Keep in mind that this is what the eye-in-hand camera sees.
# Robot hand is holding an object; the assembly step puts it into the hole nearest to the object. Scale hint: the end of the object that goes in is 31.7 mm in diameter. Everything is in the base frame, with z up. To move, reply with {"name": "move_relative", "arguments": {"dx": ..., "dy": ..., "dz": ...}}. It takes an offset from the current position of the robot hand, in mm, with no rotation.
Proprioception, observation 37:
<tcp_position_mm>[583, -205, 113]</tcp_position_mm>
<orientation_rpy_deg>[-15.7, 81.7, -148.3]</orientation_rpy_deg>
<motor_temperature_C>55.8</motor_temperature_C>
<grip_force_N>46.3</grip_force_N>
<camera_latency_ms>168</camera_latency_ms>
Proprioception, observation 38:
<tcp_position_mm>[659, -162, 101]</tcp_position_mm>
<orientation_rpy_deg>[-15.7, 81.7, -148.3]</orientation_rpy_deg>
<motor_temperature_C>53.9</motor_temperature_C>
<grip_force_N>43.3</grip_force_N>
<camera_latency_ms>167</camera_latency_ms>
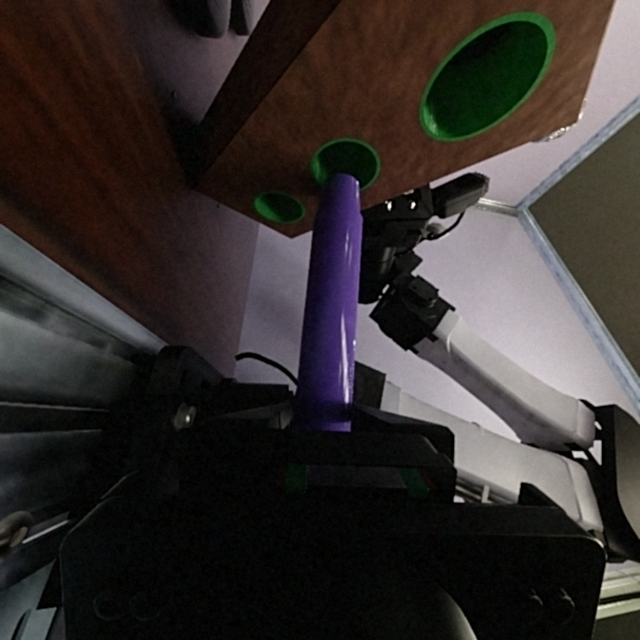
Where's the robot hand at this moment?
[659, -162, 101]
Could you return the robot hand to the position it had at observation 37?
{"name": "move_relative", "arguments": {"dx": -76, "dy": -43, "dz": 12}}
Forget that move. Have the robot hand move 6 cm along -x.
{"name": "move_relative", "arguments": {"dx": -60, "dy": 0, "dz": 0}}
